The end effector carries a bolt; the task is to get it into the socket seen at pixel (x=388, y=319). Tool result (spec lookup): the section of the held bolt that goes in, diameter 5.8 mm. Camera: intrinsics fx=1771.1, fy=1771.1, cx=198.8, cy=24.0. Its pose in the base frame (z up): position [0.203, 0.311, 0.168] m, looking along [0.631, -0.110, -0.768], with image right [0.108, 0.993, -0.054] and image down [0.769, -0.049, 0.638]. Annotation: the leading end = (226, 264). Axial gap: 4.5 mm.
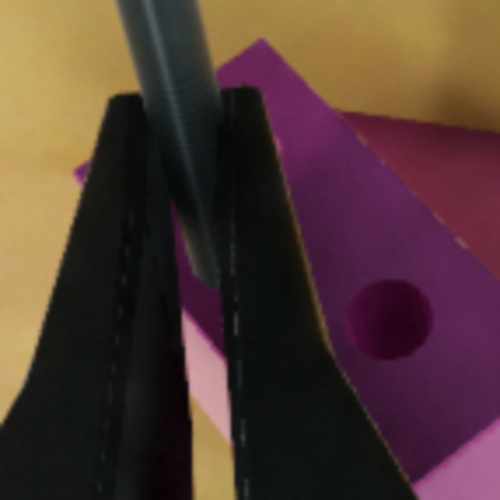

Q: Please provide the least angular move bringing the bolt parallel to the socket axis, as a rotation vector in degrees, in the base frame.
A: [1, 1, 4]
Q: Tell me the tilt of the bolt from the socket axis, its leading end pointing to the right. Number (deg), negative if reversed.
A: -4
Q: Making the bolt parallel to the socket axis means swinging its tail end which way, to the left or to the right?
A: Left
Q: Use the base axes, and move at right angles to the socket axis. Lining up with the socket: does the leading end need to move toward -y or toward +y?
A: +y
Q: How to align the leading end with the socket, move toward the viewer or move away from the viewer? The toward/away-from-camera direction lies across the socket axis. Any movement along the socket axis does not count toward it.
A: Toward
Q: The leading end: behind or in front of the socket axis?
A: Behind
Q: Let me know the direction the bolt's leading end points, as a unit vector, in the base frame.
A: [0.97, 0.02, -0.22]
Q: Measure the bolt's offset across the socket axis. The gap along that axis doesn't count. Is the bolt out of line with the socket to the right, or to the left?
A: left
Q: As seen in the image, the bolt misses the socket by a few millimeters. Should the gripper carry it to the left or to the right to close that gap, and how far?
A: To the right, 11 mm
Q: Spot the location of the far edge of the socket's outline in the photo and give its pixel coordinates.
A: (374, 281)
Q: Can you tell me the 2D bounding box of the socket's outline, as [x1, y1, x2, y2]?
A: [344, 279, 433, 360]
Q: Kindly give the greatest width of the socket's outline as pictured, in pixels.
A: 90
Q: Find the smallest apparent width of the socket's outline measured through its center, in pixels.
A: 79
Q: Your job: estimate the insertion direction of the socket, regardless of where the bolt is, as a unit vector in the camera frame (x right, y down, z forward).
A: [0.21, 0.58, 0.79]
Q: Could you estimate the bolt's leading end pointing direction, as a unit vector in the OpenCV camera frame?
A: [0.14, 0.61, 0.78]
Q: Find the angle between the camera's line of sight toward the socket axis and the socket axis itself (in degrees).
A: 27
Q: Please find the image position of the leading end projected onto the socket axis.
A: (381, 295)
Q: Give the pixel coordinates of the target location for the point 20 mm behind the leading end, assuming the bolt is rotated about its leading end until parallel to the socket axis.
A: (173, 141)
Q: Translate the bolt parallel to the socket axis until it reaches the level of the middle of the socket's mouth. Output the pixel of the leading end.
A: (236, 289)
